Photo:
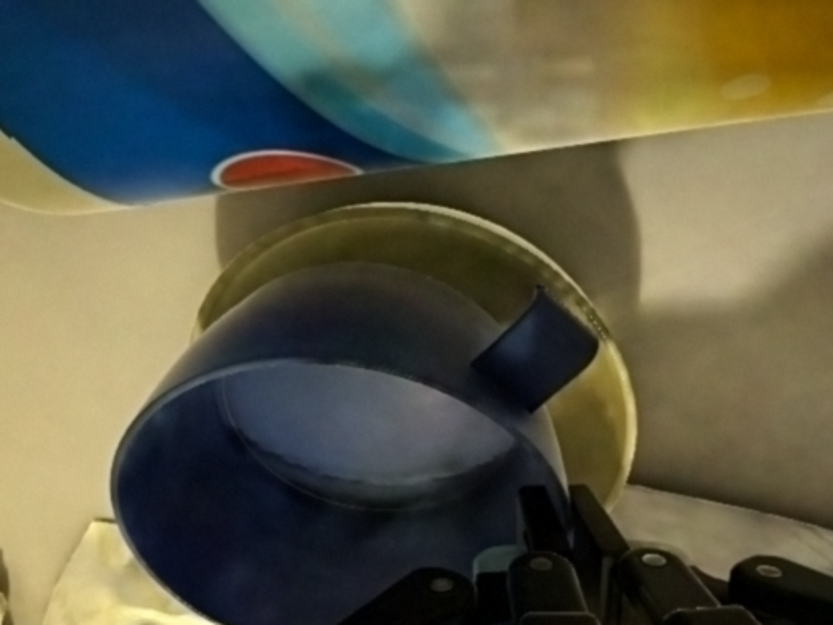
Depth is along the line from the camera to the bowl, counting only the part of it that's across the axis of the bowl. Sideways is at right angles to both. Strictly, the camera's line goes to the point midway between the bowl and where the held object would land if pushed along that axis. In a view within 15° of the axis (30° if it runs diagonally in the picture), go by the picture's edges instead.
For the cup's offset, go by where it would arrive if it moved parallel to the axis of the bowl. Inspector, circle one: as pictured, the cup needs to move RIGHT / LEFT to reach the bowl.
Right
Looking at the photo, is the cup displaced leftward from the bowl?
Yes
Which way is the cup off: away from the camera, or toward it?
toward
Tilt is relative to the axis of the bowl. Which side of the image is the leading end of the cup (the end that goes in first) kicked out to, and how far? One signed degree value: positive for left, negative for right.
8°
